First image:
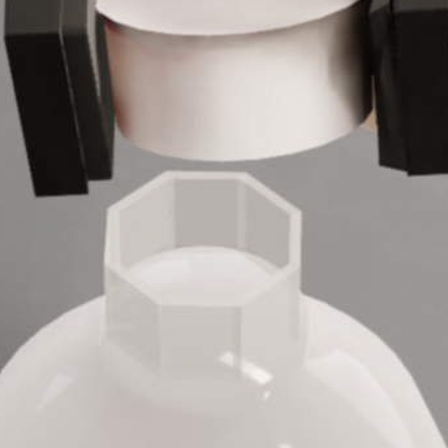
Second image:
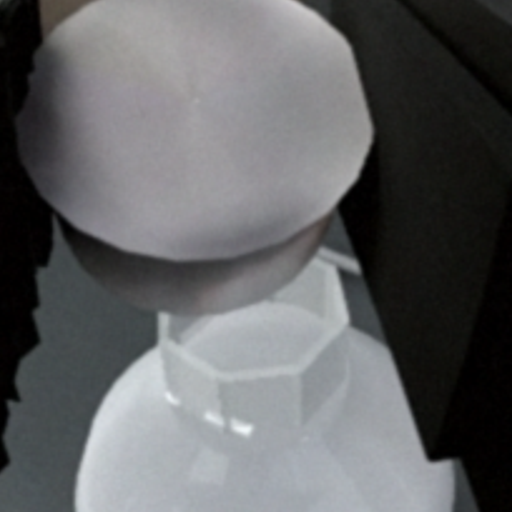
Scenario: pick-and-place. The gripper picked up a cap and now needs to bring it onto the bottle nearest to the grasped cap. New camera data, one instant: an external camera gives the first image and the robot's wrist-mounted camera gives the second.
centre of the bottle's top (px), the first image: (203, 237)
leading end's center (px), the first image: (244, 111)
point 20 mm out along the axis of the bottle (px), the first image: (202, 119)
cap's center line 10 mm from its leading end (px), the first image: (238, 34)
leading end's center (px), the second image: (194, 188)
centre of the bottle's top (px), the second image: (251, 304)
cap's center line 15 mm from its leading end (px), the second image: (193, 105)
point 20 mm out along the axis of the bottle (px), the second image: (240, 189)
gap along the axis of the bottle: 21.2 mm
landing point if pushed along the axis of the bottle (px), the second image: (212, 310)
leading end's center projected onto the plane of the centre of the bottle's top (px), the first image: (244, 236)
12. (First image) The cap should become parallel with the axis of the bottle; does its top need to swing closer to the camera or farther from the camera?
closer
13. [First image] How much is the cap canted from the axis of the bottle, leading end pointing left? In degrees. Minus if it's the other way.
-5
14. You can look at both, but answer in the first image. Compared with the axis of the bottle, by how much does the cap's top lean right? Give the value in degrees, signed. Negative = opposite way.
-5
